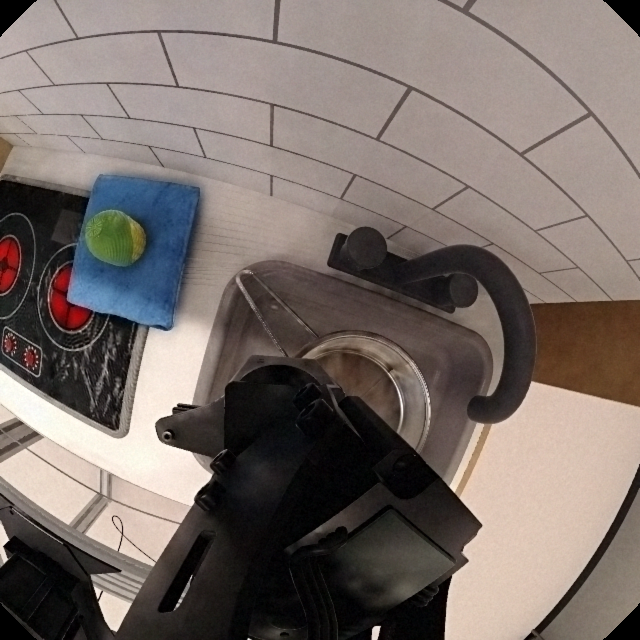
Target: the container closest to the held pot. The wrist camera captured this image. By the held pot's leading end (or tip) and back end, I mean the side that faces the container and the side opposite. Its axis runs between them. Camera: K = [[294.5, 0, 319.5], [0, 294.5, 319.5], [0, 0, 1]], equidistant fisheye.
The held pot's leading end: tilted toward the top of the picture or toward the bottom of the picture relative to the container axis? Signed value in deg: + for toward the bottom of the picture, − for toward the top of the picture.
16.9

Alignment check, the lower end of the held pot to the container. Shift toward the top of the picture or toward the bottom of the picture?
down

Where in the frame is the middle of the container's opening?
(358, 409)

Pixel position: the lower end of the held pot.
(344, 412)

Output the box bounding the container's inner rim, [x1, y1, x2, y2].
[190, 259, 494, 506]

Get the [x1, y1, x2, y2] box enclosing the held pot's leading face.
[279, 349, 403, 474]

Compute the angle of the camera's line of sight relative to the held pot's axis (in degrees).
14.8°

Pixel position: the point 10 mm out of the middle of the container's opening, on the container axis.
(362, 413)

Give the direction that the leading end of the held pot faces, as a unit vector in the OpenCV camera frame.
[-0.17, 0.28, 0.95]

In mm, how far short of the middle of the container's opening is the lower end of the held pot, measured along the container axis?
29.3 mm

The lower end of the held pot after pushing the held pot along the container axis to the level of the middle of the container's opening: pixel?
(335, 400)
